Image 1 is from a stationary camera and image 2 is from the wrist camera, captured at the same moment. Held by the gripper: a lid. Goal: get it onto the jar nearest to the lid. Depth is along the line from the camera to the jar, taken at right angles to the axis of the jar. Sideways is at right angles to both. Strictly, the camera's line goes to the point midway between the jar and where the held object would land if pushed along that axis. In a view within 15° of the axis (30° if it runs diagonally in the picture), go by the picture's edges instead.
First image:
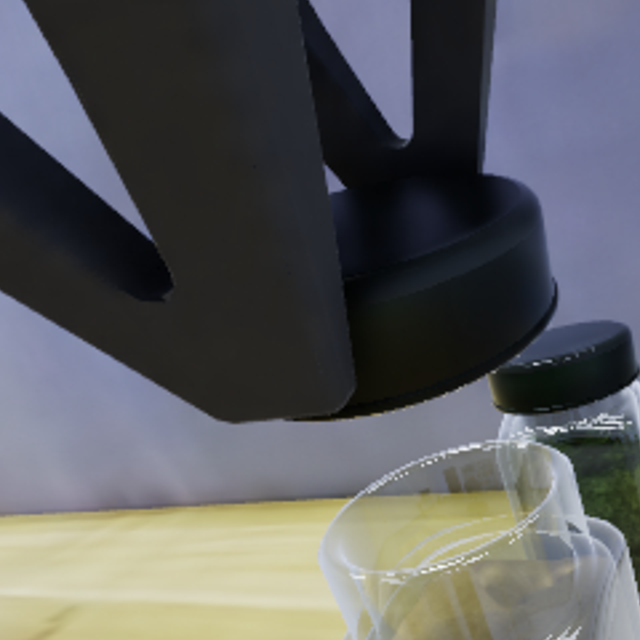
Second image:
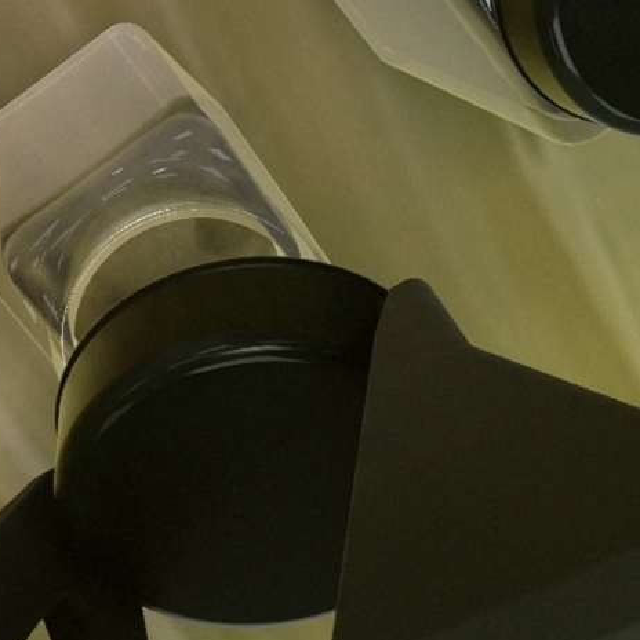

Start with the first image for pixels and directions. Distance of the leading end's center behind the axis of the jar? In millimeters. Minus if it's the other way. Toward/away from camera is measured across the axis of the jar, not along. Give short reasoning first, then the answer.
The first image: leading end at [398, 320], jar at [447, 494]
The second image: leading end at [253, 416], jar at [196, 336]
Let g be the gap along the axis, d the offset away from the first image's camera, and s the offset to the right in the first image
s ≈ 1.4 mm
In the first image it looks 24.1 mm out along the axis: 0.91 g + 0.42 d = 24.1
In the second image it looks 10.8 mm out along the axis: 0.41 g - 0.63 d + 0.66 s = 10.8
Solving: g = 25.9 mm, d = 1.2 mm
Answer: 1.2
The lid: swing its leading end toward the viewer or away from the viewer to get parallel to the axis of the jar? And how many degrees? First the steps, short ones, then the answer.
If it were straight, the lid would be seen about 84° from end-on
It's seen about 66° from end-on
Its back end leans 84 - 66 = 18° toward the viewer, so its leading end points away from the viewer
Answer: toward, 18°
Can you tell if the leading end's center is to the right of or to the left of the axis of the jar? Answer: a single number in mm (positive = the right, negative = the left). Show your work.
Leading end at [398, 320], jar at [447, 494]
Gap along the axis ≈ 26.0 mm
Pushed straight on, it lands at [455, 487]
Its miss has a component of 10.0 px to the right
Scale that way ≈ 6.95 px/mm
Offset = 10.0 / 6.95 = 1.4 mm
Answer: 1.4
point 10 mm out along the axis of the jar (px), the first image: [426, 433]
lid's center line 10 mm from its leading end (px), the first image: [372, 248]
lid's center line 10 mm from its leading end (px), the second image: [261, 480]
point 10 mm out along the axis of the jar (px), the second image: [210, 366]
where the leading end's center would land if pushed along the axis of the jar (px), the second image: [209, 331]
